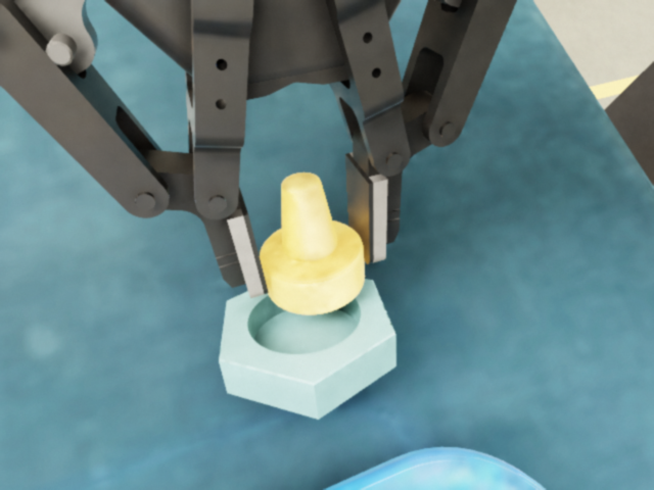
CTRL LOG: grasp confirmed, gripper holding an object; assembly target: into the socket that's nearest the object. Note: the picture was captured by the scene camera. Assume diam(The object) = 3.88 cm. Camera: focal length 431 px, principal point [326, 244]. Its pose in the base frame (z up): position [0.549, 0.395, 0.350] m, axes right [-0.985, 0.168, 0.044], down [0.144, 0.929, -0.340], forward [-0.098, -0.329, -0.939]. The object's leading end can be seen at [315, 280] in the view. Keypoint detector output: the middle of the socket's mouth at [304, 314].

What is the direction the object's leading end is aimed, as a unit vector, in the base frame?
[-0.04, 0.55, -0.83]

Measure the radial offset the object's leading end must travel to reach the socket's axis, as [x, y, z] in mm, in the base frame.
[6.6, 10.1, 9.3]

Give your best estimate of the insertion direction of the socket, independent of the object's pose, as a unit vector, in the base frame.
[0.00, 0.68, -0.74]

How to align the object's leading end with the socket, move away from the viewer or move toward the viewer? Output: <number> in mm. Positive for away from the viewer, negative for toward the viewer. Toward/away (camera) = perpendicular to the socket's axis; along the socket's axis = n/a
-14

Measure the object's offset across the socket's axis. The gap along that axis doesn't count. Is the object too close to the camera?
No.

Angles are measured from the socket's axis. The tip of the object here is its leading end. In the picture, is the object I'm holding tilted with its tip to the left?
No

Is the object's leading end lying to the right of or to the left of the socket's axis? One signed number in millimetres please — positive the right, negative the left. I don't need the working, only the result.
6

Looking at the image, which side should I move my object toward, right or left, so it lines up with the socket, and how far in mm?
Left, 6 mm

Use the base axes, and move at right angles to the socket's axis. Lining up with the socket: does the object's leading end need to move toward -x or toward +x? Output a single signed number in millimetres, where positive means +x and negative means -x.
7

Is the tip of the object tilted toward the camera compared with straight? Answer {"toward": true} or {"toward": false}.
{"toward": false}

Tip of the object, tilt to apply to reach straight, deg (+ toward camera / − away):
9.2°

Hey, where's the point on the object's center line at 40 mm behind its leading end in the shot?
[302, 193]

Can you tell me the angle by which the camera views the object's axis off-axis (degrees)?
48.4°

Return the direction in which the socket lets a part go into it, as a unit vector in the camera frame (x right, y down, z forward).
[0.08, 0.88, 0.47]

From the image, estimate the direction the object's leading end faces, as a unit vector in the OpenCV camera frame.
[0.10, 0.79, 0.60]

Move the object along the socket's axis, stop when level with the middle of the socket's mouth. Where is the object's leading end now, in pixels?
[316, 292]
